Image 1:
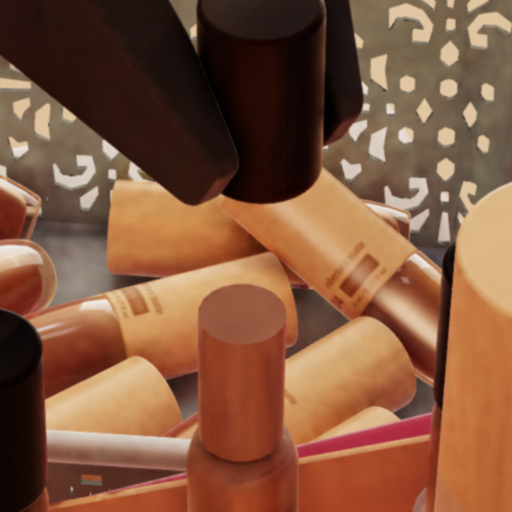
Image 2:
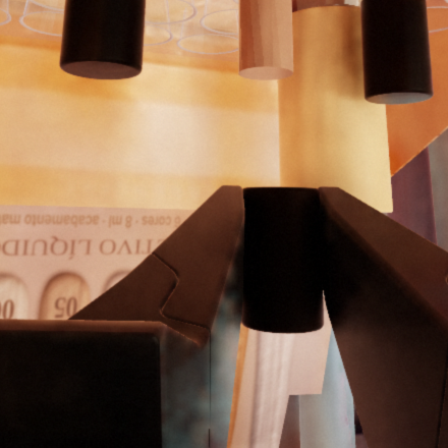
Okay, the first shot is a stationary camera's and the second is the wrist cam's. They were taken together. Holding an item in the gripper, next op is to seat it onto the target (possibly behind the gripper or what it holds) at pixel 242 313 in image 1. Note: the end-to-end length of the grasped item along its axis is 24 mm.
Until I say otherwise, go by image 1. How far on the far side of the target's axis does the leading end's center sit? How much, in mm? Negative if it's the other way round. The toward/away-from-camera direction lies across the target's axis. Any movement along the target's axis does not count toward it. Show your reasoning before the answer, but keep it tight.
Image 1: leading end at (260, 166), target at (242, 313)
Image 2: leading end at (280, 188), target at (265, 73)
Let g be the gap along the axis, d the offset away from image 1's camera, and s the offset to the right in image 1
s ≈ 1.9 mm
In image 1 it looks 17.5 mm out along the axis: 0.73 g + 0.68 d = 17.5
In image 2 it looks 21.7 mm out along the axis: 0.97 g - 0.18 d + 0.16 s = 21.7
Solving: g = 22.4 mm, d = 1.7 mm
Answer: 1.7
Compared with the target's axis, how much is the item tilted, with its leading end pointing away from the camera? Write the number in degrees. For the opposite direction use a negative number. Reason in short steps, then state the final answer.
If it were straight, the item would be seen about 50° from end-on
It's seen about 50° from end-on
Its back end leans 50 - 50 = 0°
Answer: 0
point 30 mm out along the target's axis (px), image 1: (244, 124)
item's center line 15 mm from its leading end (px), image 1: (263, 66)
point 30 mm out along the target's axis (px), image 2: (267, 230)
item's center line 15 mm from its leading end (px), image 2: (281, 272)
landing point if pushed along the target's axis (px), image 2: (278, 73)
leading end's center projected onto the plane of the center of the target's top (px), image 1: (257, 305)
